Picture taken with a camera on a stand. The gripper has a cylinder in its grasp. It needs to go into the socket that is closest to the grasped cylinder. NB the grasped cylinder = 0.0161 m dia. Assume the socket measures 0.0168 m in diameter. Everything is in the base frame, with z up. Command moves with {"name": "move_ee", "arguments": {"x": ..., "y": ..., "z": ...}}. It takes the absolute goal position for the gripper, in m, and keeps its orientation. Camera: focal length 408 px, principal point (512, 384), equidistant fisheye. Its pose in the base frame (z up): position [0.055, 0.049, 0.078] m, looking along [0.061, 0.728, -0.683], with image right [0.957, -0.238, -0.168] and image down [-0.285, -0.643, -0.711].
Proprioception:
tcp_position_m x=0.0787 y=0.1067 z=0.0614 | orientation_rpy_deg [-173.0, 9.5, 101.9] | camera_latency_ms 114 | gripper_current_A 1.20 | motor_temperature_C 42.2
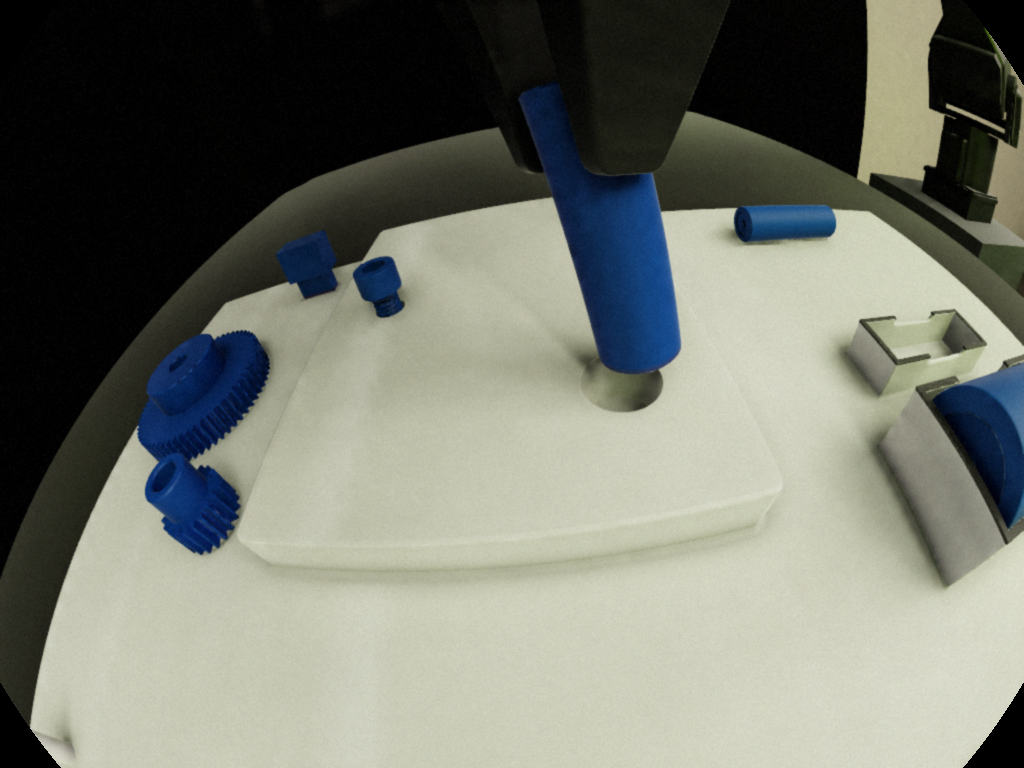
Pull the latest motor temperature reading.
42.2 C
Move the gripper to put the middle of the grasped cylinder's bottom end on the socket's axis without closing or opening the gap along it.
{"name": "move_ee", "arguments": {"x": 0.0752, "y": 0.1074, "z": 0.0614}}
